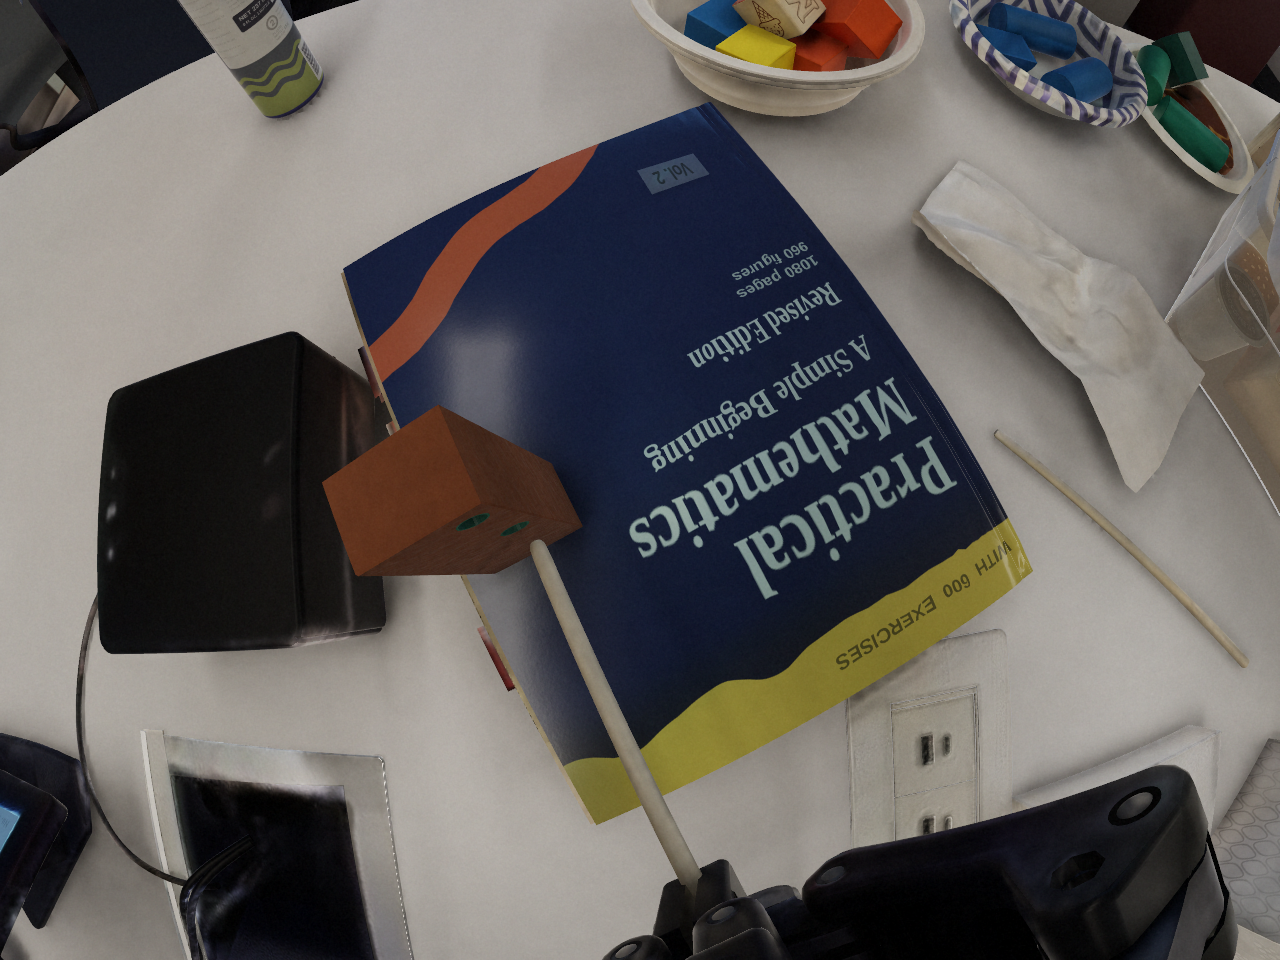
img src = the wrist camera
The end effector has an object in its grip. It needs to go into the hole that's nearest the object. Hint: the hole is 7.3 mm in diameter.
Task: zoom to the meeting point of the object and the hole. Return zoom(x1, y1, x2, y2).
zoom(450, 490, 600, 640)
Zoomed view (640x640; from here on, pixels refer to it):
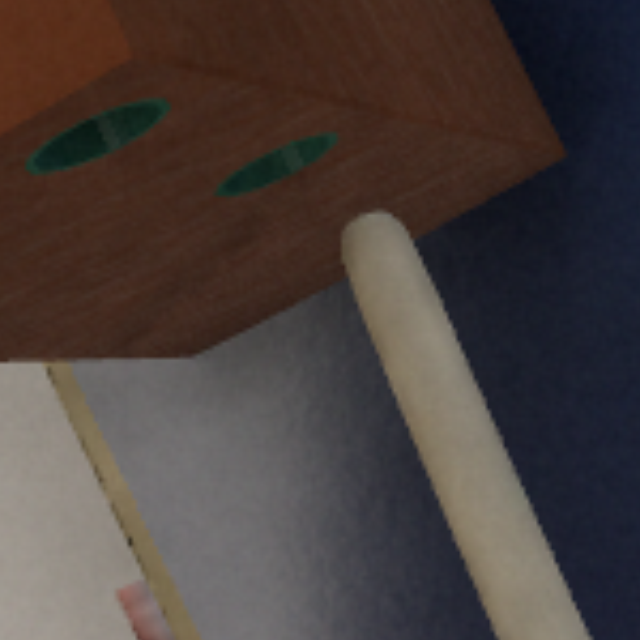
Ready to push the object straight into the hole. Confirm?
Not yet. Swing the object's tail end 3° to the right and 18° away from the viewer, pivoting on its leading end. Shift the object 3.4 mm to the left. Then slide it straight in.
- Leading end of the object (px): (367, 226)
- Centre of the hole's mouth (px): (276, 165)
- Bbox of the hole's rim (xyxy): [222, 137, 331, 193]
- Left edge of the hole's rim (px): (222, 191)
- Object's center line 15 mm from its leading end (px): (455, 436)
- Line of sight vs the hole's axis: 78°
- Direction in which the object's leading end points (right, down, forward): [-0.42, -0.76, 0.49]
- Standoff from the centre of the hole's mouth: 5.9 mm
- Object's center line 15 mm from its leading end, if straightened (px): (476, 448)
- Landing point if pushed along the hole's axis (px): (326, 141)
